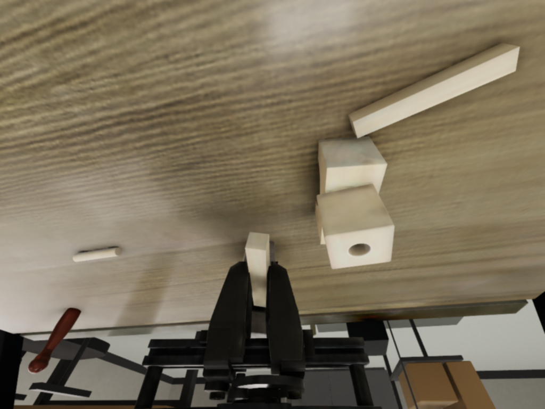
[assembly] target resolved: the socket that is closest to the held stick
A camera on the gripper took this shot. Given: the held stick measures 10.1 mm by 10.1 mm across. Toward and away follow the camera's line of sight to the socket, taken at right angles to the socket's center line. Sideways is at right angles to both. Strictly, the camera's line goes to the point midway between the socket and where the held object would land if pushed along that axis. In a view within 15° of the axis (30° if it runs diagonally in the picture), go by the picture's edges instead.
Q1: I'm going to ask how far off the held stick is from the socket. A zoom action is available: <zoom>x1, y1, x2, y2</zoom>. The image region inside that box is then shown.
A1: <zoom>220, 260, 320, 360</zoom>
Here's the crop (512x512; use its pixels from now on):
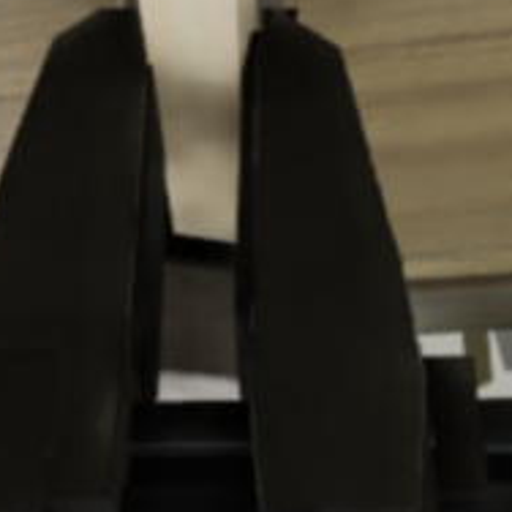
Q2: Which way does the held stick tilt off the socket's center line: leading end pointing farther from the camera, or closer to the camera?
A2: Farther
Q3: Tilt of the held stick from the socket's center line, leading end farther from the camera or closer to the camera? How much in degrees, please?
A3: Farther, 7°
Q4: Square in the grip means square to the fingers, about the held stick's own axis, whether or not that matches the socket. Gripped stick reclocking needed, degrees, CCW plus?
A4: +9°
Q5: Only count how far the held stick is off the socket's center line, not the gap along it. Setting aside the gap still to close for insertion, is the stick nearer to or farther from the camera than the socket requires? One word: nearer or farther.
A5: farther
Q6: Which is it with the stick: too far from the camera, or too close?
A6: Too far from the camera, 1.5 mm.
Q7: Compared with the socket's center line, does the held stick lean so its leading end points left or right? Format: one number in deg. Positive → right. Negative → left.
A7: 12
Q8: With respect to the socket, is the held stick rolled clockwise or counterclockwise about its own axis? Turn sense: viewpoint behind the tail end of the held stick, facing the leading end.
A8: Clockwise
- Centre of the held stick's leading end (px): (216, 202)
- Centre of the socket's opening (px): (191, 215)
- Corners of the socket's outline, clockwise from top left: (154, 169), (234, 179), (231, 263), (146, 253)
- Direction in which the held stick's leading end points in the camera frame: [0.00, 0.71, 0.70]
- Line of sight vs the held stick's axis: 22°
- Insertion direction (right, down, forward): [-0.23, 0.71, 0.66]
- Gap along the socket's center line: 3.8 mm
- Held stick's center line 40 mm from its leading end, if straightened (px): (287, 51)
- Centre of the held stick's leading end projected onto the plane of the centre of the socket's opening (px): (211, 214)
